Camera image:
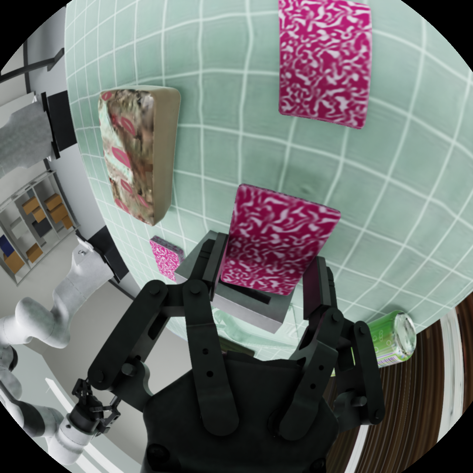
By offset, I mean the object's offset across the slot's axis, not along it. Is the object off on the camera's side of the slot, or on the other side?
the camera's side
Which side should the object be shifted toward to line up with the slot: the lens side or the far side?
the far side
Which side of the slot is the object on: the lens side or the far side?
the lens side
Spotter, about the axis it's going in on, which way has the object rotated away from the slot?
Counterclockwise
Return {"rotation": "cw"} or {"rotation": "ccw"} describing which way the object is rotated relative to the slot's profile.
{"rotation": "ccw"}
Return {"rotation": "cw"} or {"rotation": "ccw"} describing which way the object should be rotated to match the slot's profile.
{"rotation": "cw"}
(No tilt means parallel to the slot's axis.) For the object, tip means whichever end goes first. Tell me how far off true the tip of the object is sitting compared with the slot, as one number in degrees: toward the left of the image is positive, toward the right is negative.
4°
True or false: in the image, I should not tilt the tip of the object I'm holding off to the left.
True
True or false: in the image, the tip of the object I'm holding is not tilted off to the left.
False
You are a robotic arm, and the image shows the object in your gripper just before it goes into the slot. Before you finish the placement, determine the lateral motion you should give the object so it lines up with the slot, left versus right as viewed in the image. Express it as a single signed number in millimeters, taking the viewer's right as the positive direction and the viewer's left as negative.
-14.1 mm
